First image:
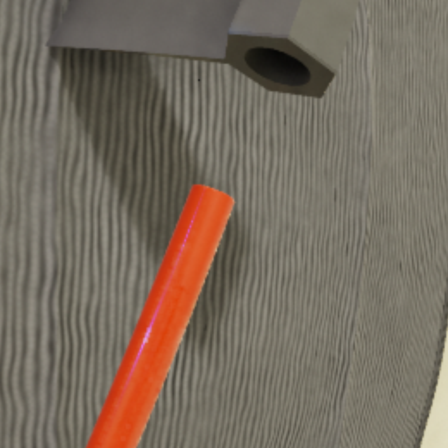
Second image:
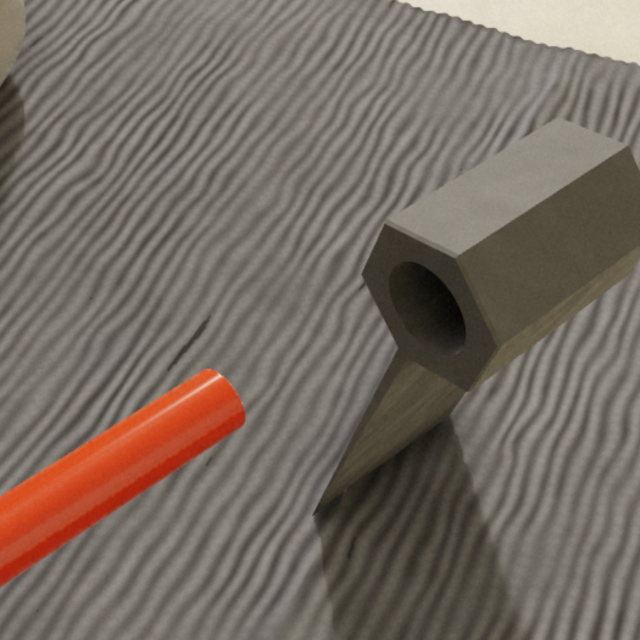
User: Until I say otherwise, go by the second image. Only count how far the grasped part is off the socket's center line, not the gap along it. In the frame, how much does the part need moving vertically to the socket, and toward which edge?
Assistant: 4 mm, toward the bottom edge

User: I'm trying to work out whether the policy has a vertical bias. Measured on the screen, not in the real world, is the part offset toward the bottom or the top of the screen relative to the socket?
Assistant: Top

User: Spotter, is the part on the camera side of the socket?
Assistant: No
